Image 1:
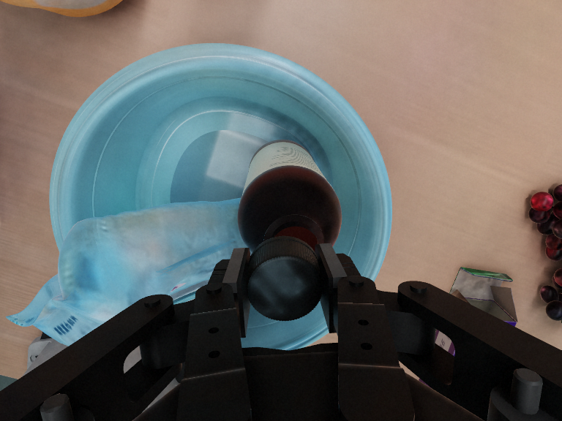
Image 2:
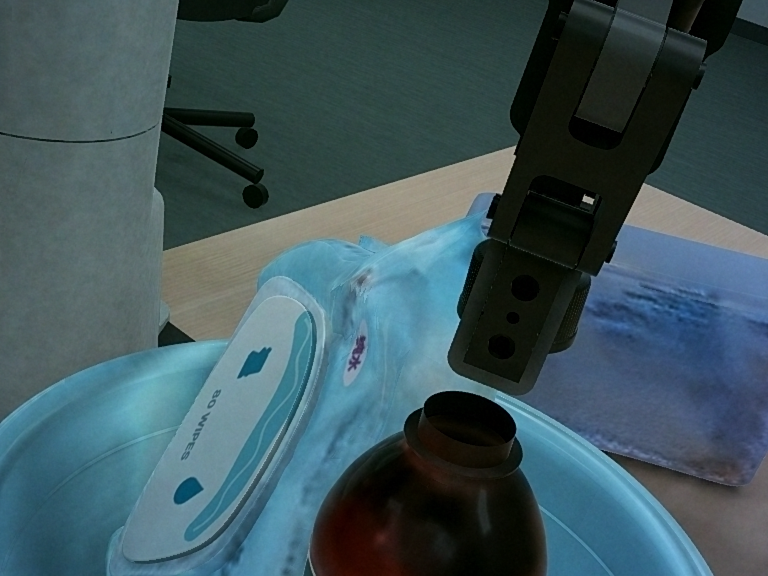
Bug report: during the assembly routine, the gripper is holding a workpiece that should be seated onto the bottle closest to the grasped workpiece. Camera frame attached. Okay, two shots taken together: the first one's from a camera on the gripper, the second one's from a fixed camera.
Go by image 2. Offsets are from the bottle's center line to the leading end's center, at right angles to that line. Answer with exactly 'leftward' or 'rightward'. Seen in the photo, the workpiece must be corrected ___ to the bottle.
leftward
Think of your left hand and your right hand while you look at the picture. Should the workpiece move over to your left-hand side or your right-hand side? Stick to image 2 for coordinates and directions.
It should move over to the left-hand side.
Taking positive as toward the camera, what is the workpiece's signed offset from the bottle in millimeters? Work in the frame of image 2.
-6.5 mm
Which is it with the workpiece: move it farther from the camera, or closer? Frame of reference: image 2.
Move it closer to the camera, 6.5 mm.
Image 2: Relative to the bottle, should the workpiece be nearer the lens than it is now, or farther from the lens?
Nearer
